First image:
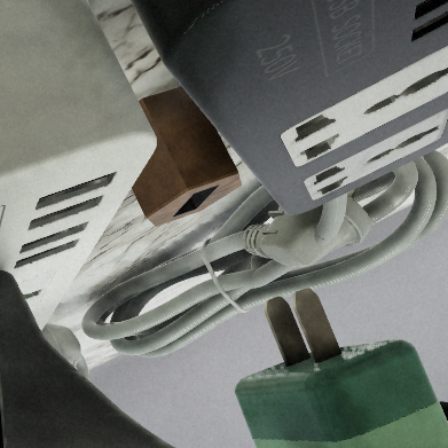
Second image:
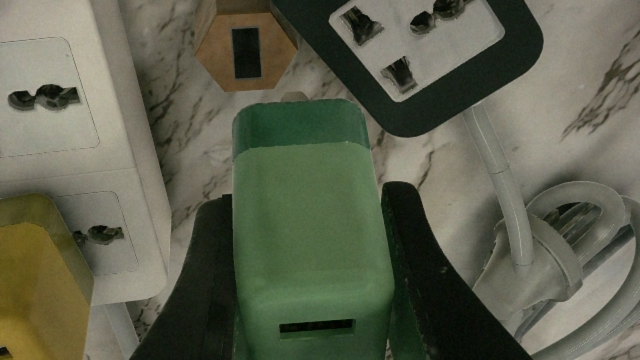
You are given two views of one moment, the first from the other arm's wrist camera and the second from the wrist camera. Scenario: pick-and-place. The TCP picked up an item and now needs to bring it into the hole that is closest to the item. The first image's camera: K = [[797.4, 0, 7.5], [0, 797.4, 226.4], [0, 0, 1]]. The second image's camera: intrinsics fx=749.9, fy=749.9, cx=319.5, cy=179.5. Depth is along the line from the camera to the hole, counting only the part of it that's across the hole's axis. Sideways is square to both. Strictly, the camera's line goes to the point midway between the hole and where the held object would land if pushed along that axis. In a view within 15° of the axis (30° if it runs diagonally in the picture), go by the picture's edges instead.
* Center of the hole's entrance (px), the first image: (195, 201)
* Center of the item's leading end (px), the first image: (286, 294)
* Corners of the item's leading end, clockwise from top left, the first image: (261, 302), (280, 295), (312, 285), (292, 293)
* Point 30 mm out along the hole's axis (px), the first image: (253, 316)
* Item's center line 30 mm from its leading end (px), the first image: (337, 419)
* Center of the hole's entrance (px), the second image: (246, 53)
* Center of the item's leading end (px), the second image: (294, 113)
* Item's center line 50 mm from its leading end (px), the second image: (311, 298)
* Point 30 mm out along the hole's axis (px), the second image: (251, 123)
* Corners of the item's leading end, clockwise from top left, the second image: (281, 91), (305, 90), (306, 134), (284, 136)
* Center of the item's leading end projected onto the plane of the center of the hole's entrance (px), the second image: (285, 50)
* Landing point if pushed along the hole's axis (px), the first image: (231, 188)
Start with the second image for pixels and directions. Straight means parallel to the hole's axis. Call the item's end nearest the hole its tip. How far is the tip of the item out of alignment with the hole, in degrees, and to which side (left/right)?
2 degrees, right
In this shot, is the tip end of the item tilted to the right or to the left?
It's tilted to the right.
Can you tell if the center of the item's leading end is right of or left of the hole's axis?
Right
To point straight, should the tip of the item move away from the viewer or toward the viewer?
away
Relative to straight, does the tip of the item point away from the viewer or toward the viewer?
toward
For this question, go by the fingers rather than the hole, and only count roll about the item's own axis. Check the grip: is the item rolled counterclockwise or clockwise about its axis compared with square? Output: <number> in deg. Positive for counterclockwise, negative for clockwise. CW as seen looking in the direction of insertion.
-1
